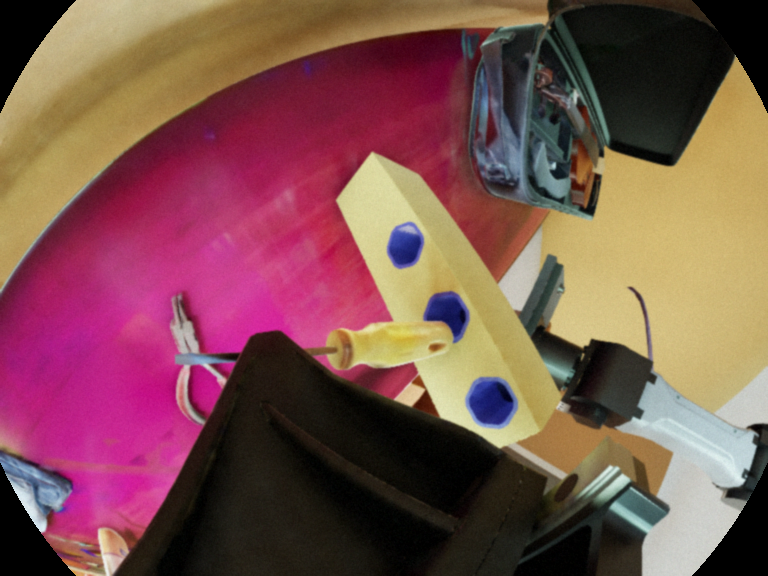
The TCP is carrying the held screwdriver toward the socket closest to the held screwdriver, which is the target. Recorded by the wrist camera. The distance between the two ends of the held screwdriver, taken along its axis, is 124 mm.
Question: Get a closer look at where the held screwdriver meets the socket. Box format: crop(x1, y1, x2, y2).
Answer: crop(330, 250, 520, 440)
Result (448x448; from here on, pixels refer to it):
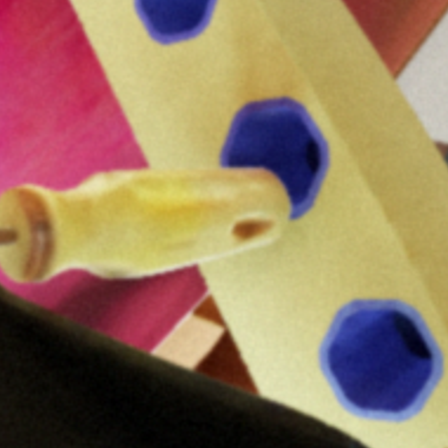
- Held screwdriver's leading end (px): (261, 205)
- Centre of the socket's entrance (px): (272, 159)
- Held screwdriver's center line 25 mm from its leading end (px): (188, 215)
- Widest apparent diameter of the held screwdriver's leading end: 75 px
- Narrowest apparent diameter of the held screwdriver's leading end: 61 px
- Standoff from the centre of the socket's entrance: 5.0 mm
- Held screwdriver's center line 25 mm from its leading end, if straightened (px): (192, 218)
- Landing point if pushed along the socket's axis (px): (273, 203)

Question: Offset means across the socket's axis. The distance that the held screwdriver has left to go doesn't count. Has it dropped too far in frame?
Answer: Yes

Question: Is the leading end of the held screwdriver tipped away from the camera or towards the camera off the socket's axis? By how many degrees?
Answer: 2° towards

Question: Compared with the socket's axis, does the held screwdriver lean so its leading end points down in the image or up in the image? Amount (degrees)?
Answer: 1° down
